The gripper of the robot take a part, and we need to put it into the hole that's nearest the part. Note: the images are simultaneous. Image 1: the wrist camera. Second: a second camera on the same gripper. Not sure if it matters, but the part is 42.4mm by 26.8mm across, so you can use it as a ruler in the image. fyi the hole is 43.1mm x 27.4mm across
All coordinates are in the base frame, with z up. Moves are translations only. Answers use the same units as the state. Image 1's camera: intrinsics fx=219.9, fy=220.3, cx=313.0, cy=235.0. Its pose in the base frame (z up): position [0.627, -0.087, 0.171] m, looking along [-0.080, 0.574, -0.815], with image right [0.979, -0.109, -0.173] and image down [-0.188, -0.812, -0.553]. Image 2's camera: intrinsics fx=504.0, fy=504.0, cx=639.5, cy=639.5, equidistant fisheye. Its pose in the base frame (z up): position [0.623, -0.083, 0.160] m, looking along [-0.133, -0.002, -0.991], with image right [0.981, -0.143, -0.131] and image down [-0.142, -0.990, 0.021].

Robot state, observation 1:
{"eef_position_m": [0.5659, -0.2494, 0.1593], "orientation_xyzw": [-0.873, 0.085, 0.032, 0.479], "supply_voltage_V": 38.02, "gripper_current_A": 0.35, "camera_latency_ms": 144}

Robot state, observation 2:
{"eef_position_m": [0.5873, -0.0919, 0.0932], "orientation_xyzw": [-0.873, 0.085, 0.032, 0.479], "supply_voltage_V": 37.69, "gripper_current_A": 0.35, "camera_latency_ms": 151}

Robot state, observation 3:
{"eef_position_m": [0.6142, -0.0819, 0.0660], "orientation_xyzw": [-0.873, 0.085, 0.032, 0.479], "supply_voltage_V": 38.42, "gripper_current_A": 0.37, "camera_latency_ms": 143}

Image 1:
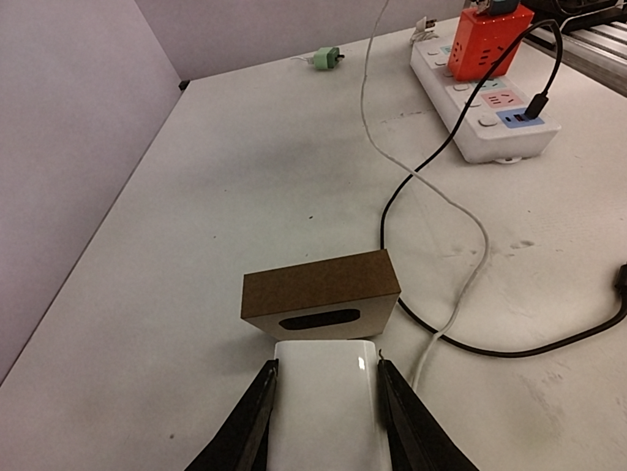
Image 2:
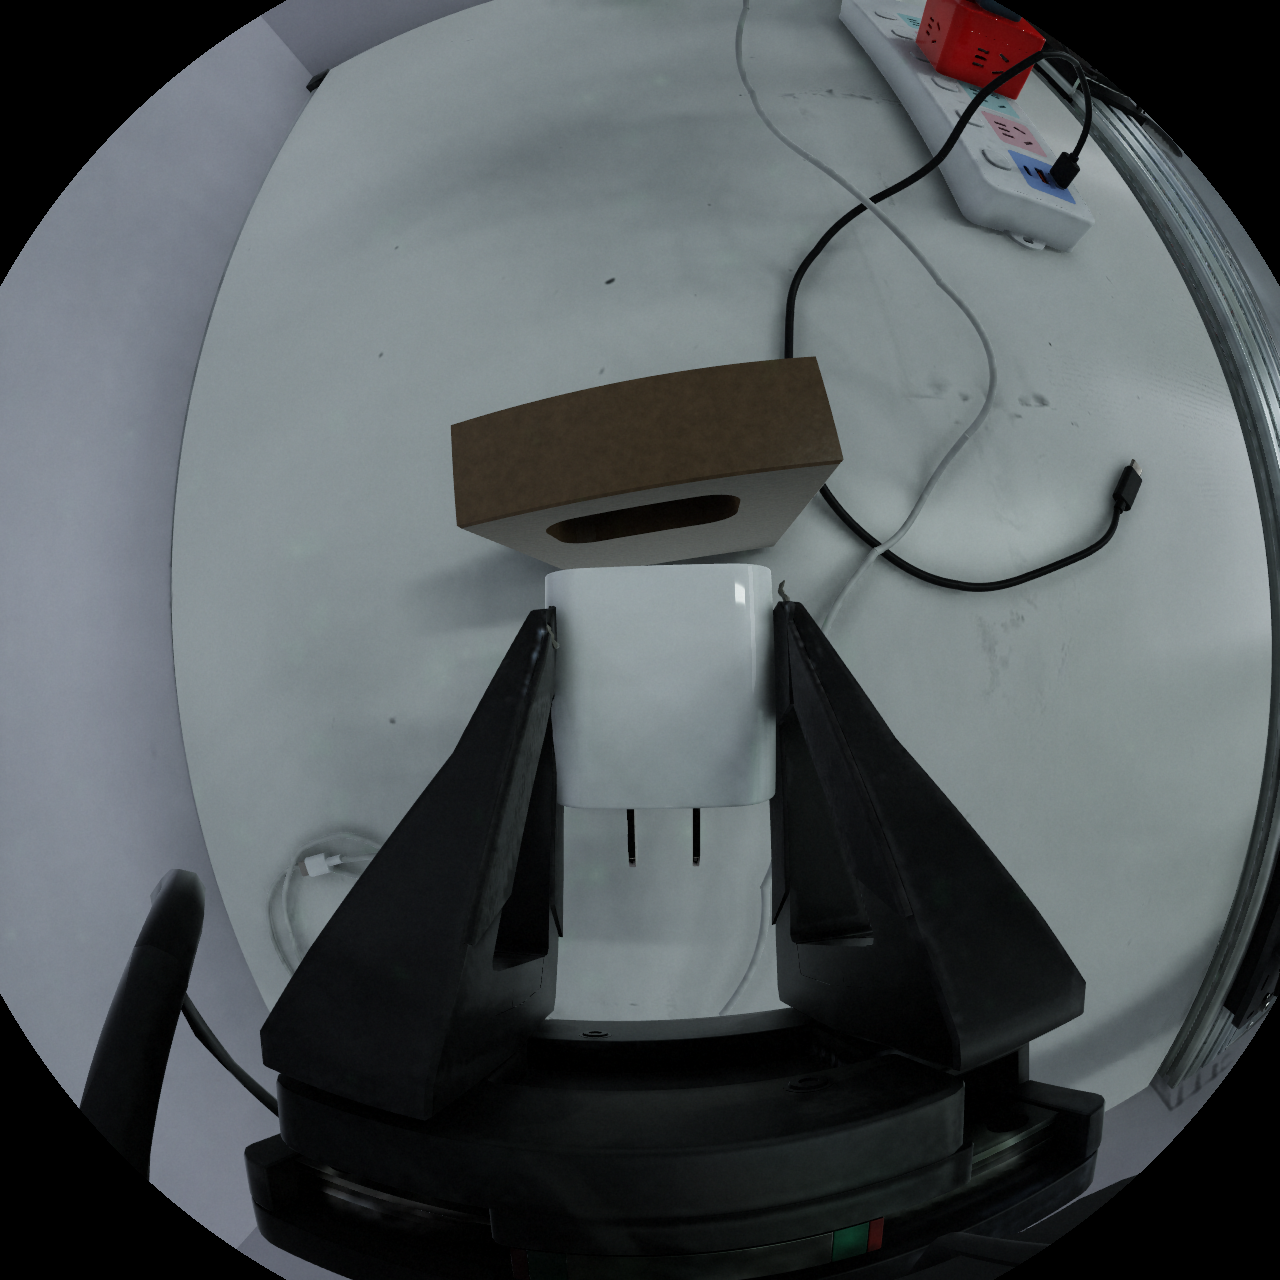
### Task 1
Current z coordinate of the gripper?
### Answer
0.0660 m
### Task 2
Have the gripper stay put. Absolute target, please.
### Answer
[0.6142, -0.0819, 0.0660]
